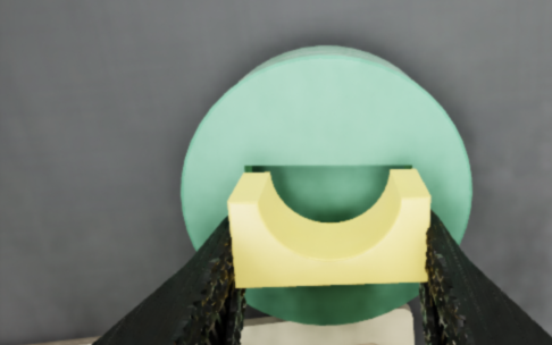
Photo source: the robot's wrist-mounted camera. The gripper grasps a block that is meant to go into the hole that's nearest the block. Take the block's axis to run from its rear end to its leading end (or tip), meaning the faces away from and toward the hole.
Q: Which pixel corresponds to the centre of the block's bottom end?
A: (331, 208)

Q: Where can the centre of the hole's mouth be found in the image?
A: (329, 203)

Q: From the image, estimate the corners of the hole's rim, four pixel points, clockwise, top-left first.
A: (244, 165), (412, 165), (408, 239), (248, 240)

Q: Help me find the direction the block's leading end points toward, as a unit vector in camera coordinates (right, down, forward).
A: [-0.05, -0.30, 0.95]

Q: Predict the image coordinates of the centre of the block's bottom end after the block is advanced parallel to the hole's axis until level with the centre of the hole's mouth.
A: (331, 198)

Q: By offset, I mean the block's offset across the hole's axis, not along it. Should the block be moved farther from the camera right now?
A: Yes

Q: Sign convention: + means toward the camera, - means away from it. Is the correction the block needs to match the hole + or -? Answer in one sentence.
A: The correction is -.

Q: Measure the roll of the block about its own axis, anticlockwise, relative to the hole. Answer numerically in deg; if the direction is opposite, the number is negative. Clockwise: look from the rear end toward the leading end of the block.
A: 1
